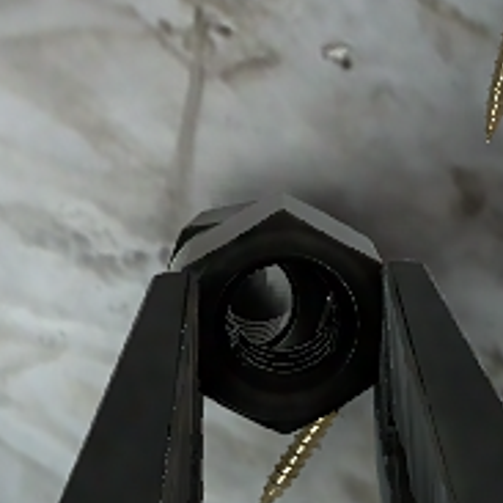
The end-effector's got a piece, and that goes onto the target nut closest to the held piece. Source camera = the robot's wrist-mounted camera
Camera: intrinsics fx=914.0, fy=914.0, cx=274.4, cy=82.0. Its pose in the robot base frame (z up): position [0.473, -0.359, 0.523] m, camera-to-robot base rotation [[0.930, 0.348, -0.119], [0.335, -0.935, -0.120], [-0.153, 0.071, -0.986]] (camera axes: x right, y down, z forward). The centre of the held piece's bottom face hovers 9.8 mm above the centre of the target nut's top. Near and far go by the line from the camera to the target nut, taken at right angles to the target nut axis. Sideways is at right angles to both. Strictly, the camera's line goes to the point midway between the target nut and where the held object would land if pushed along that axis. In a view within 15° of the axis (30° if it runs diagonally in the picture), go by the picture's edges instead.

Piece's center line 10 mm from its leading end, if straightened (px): [266, 320]
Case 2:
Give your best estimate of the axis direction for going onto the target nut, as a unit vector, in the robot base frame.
[0.00, 0.00, -1.00]
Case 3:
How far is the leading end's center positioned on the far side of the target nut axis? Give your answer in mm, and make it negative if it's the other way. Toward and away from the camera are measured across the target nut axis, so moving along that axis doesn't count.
-7.2
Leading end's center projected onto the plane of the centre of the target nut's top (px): [292, 268]
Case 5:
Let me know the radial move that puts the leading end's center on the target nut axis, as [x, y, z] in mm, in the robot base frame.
[-4.7, -6.5, 0.0]
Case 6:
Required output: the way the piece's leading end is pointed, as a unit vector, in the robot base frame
[-0.17, -0.05, -0.98]
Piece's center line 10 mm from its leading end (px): [283, 321]
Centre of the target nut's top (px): [240, 301]
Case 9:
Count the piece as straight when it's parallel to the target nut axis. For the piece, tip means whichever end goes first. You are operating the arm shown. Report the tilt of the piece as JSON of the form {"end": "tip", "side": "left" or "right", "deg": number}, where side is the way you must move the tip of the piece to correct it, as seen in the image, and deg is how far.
{"end": "tip", "side": "right", "deg": 9}
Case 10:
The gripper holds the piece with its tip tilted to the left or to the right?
The tip is tilted to the left.
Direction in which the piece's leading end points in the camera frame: [-0.02, -0.08, 1.00]
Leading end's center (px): [280, 291]
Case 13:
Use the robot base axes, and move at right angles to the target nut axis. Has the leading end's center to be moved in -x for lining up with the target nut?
Yes
